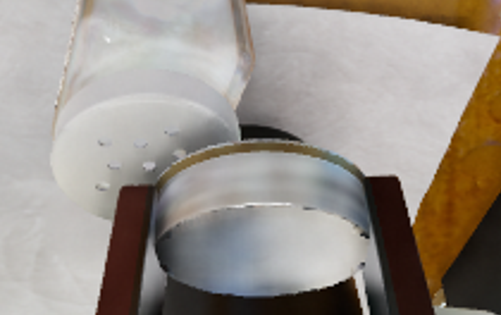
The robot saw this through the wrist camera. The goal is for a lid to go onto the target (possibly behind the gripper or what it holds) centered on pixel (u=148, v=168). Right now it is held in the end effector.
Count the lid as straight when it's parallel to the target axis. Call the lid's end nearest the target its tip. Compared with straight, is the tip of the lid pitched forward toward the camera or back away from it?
The tip is pitched forward toward the camera.

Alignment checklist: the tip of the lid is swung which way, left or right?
right

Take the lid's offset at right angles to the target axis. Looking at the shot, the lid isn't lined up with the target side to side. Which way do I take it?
Left
